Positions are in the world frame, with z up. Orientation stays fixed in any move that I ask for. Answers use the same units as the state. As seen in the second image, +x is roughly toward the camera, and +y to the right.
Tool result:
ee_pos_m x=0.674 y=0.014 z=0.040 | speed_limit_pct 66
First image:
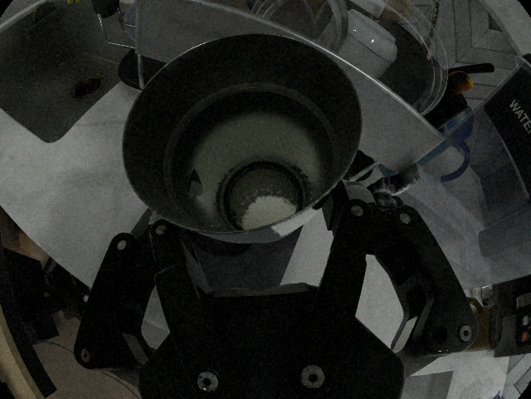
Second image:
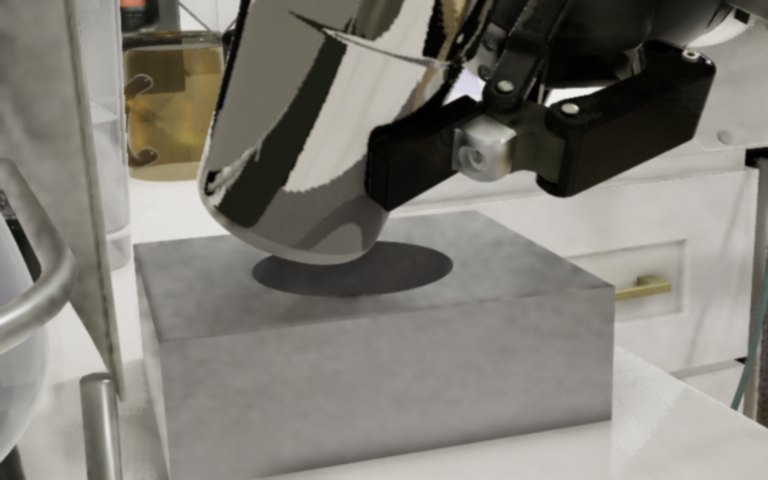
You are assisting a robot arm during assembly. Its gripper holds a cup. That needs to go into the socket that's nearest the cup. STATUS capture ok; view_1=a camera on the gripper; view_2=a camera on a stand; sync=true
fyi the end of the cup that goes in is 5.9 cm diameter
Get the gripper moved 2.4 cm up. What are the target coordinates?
x=0.674 y=0.014 z=0.064

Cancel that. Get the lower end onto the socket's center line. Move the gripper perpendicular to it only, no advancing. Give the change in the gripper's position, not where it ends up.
x=0.011 y=0.022 z=0.000

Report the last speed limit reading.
66%
